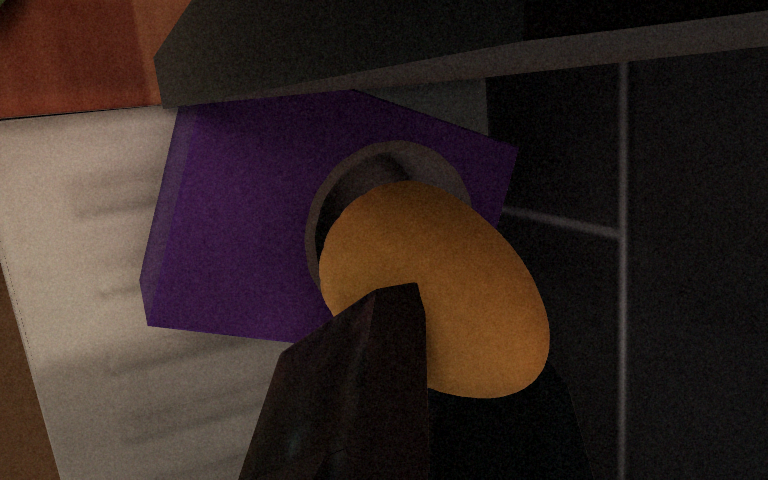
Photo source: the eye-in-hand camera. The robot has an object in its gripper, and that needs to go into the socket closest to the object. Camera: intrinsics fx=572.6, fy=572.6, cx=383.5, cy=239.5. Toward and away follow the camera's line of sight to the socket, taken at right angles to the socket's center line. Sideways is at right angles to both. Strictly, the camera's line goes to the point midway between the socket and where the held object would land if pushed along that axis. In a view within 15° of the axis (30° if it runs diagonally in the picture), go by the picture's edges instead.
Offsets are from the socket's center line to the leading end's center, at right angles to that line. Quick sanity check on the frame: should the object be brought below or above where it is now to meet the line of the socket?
Above
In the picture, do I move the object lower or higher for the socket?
Move it higher in the picture.
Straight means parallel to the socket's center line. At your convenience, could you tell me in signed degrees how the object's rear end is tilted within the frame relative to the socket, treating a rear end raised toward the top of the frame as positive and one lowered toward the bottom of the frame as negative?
-6°
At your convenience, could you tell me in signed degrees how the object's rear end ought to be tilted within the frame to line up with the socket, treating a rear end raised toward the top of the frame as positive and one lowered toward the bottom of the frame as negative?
+6°
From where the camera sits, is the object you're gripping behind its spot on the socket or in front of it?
In front
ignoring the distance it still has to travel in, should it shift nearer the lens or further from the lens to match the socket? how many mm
further from the lens, 2.1 mm
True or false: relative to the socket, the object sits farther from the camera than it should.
False
